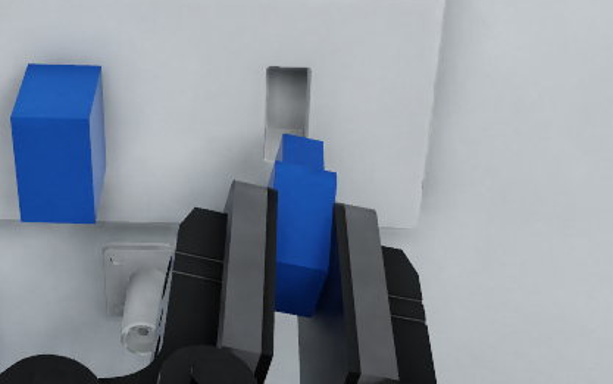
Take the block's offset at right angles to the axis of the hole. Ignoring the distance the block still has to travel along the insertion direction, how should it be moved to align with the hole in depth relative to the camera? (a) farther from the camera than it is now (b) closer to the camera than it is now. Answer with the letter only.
b

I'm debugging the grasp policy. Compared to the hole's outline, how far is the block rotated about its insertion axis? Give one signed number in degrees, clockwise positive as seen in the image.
13°

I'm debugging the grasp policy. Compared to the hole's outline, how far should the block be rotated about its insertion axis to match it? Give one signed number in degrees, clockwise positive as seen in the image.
-13°
